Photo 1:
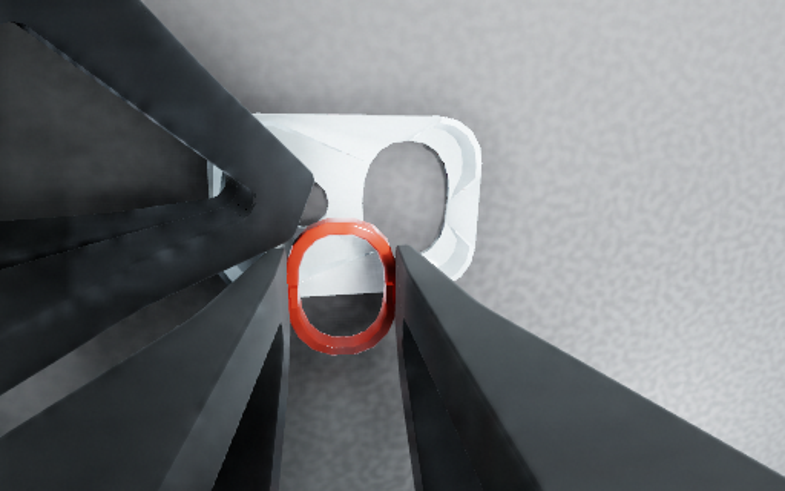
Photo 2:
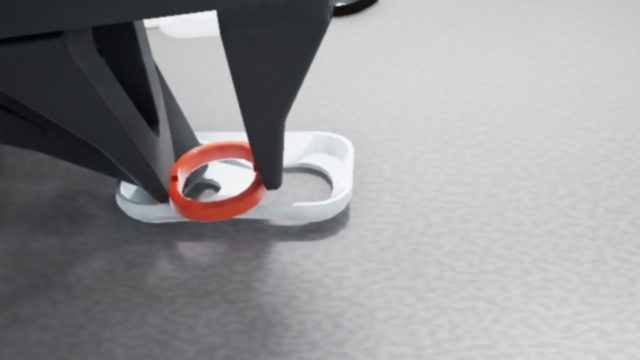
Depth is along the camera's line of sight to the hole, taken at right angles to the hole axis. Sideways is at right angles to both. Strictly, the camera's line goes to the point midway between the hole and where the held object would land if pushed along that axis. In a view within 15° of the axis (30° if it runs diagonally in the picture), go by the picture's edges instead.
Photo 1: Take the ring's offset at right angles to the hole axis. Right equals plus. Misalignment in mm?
-8 mm

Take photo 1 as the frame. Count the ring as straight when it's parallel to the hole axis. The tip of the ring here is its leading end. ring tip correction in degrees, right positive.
-7

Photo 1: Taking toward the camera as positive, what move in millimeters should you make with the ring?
13 mm
